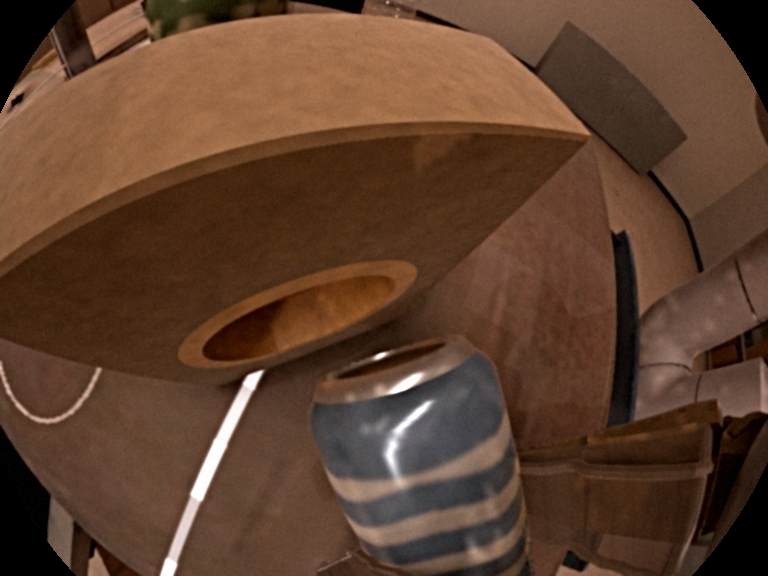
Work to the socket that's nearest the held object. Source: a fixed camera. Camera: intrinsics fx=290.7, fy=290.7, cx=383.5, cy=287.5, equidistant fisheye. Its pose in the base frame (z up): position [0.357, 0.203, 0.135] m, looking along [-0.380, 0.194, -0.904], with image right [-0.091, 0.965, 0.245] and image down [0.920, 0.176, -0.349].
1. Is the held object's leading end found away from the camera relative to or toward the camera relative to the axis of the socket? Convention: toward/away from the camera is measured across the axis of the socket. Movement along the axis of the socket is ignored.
Away
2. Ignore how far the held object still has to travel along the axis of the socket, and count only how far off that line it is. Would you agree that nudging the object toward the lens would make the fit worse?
No
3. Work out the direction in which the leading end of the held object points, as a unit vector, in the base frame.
[-0.89, -0.43, 0.15]
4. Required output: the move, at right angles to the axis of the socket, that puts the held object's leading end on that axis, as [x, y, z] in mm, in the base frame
[9.4, -16.0, 0.5]
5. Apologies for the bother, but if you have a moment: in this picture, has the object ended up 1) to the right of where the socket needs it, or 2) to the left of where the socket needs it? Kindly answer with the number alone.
1
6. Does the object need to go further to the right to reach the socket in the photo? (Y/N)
N
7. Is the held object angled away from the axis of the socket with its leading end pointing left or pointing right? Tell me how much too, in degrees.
Right, 6 degrees
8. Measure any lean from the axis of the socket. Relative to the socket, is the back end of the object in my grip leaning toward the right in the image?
No
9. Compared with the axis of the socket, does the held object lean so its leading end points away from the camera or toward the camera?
Toward
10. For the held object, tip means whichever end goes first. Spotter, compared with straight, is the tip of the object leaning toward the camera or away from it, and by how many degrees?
Toward the camera, 8°
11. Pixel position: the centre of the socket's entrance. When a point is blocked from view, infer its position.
[302, 325]
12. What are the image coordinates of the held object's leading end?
[389, 358]
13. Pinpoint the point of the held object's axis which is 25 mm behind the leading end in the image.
[415, 438]
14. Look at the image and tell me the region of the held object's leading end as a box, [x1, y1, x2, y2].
[313, 333, 465, 384]
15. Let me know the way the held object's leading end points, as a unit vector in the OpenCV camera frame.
[-0.30, -0.95, 0.12]
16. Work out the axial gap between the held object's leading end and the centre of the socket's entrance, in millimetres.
16.6 mm
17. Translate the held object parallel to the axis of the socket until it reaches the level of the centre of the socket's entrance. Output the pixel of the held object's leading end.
[365, 303]
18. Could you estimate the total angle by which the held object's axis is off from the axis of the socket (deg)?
10 degrees
